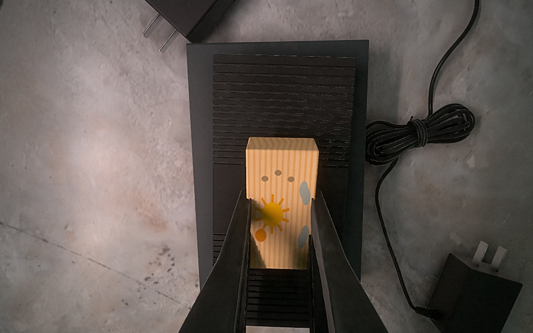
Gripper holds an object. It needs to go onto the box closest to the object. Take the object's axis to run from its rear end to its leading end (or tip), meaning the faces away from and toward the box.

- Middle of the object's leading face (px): (279, 196)
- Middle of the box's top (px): (279, 201)
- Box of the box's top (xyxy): [211, 52, 357, 330]
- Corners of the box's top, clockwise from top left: (212, 52), (357, 56), (336, 330), (211, 325)
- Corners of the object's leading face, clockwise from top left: (249, 136), (314, 137), (305, 247), (250, 245)
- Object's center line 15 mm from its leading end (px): (280, 212)
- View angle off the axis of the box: 15.8 deg
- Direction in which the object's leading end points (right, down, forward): [0.03, -0.39, 0.92]
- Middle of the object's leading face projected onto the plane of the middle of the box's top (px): (279, 191)
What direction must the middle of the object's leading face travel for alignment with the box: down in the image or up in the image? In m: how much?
Down, 0.0049 m
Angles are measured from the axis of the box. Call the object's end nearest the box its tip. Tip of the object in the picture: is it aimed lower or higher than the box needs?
higher
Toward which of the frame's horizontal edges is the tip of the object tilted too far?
Toward the top edge
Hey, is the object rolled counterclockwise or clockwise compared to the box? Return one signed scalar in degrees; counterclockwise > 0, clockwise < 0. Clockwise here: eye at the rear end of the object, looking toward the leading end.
0.8
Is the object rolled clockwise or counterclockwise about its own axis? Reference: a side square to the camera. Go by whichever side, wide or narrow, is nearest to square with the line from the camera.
Clockwise
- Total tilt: 13.6 deg
